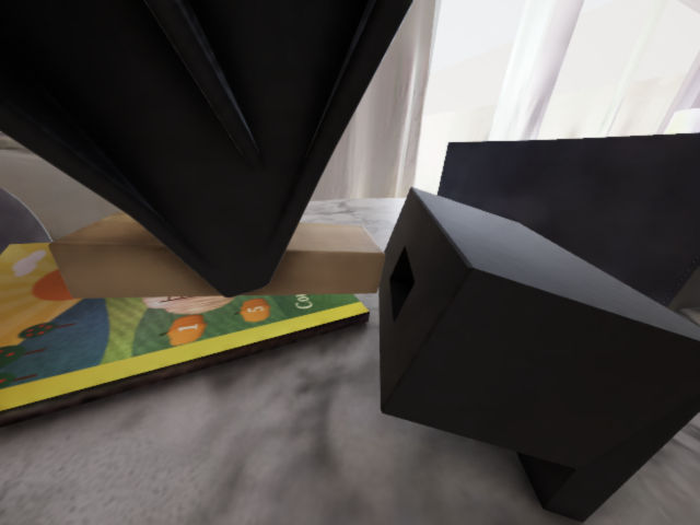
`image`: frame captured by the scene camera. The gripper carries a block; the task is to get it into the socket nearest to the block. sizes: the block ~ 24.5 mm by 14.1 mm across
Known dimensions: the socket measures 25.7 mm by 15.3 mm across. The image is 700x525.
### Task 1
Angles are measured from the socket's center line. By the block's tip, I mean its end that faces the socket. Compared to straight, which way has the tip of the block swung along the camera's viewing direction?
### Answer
Away from the camera

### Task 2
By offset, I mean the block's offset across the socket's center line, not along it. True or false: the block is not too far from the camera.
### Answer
False

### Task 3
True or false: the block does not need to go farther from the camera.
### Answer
True

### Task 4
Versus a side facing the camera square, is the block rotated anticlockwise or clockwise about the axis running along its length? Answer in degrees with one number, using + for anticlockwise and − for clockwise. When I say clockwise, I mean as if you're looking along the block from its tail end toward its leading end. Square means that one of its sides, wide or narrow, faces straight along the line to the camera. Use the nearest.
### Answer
-25.9

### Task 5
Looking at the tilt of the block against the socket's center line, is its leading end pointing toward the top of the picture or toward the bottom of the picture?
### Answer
up

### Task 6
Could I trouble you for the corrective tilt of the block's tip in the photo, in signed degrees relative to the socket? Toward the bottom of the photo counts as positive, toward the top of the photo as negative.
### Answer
+15.6°
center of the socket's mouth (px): [399, 280]
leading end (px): [370, 256]
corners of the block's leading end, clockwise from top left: [363, 225], [387, 253], [377, 294], [358, 259]
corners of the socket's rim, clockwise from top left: [404, 244], [414, 282], [393, 323], [389, 279]
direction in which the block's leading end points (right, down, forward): [0.97, 0.02, 0.26]
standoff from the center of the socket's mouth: 11.1 mm
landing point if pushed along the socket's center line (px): [400, 266]
